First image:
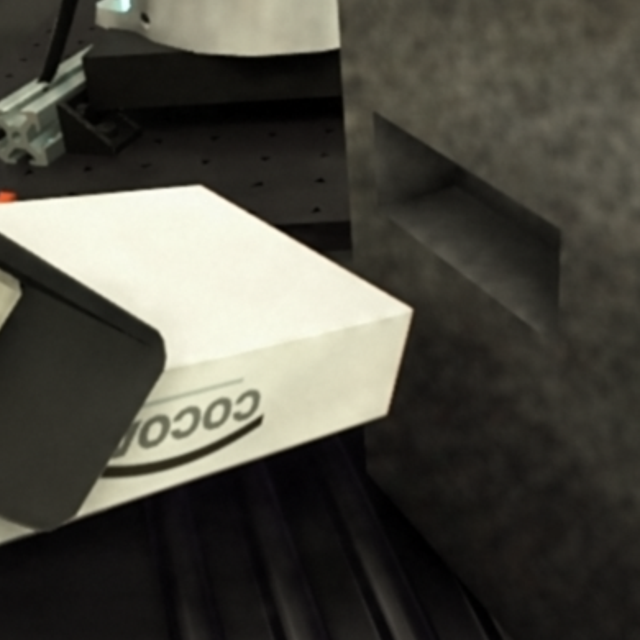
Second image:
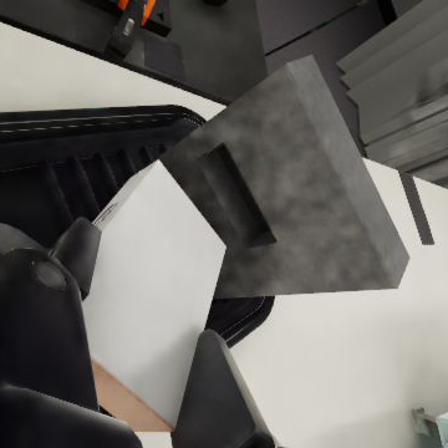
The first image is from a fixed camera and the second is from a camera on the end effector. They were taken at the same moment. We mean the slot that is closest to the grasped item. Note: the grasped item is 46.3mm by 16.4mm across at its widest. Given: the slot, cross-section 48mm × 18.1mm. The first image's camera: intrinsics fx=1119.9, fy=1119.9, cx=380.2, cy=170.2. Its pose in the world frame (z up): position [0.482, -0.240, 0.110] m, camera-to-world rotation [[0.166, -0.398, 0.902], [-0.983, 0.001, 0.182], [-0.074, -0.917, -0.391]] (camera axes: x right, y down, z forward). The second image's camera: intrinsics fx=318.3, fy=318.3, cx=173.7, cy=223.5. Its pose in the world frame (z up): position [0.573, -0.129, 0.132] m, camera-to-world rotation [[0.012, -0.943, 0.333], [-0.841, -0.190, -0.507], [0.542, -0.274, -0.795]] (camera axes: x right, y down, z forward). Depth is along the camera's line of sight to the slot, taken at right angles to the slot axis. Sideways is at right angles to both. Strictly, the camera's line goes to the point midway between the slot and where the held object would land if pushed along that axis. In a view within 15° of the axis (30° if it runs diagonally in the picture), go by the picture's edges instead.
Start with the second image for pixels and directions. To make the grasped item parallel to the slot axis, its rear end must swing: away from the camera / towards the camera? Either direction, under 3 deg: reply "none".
away
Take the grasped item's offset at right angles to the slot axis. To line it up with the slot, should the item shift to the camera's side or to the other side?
the camera's side
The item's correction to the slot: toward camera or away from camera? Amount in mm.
Toward camera, 7 mm.
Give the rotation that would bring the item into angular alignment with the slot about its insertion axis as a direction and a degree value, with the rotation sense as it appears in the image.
anticlockwise 2 deg
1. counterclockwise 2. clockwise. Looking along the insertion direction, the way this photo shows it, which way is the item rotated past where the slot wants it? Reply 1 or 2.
2
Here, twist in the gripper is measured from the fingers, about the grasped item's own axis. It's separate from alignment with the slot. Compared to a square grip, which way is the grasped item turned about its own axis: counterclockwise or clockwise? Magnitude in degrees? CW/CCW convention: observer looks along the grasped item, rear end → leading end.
6 deg clockwise
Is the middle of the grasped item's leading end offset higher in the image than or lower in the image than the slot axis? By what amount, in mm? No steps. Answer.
9 mm higher
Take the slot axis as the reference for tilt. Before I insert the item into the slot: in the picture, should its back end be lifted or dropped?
Lifted
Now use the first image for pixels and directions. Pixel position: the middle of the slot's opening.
(456,217)
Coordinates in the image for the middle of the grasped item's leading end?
(287,292)
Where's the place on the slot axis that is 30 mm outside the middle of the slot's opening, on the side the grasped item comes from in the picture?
(273,278)
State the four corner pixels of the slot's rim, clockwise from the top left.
(372,110), (561,229), (557,346), (377,209)
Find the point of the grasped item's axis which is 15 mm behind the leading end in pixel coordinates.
(207,307)
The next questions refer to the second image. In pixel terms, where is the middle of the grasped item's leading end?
(179,213)
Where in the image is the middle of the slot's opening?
(235,199)
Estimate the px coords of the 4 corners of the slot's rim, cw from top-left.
(196,158), (223,141), (277,242), (245,249)
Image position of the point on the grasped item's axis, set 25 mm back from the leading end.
(159,252)
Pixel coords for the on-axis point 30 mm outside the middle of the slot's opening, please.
(193,231)
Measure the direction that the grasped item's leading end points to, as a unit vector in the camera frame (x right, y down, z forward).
[0.30, -0.58, 0.76]
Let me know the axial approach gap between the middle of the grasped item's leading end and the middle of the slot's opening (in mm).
25
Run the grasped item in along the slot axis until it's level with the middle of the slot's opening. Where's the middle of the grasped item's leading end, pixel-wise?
(214,189)
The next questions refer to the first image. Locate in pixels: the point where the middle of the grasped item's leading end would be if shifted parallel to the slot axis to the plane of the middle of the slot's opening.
(429,244)
